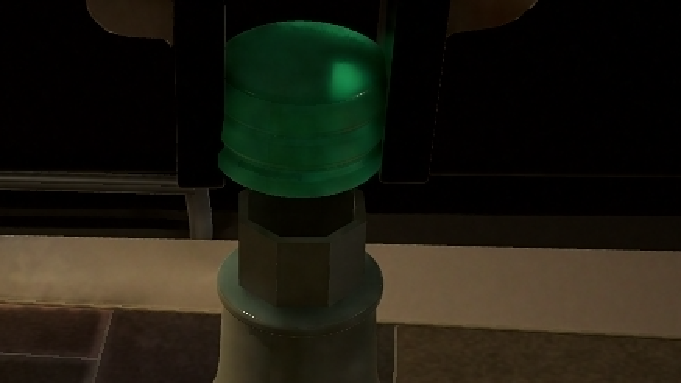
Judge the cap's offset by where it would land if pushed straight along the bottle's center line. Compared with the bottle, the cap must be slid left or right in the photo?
Right
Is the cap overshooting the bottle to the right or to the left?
left
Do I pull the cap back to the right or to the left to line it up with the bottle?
right
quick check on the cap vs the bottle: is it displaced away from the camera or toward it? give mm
away from the camera, 1.6 mm
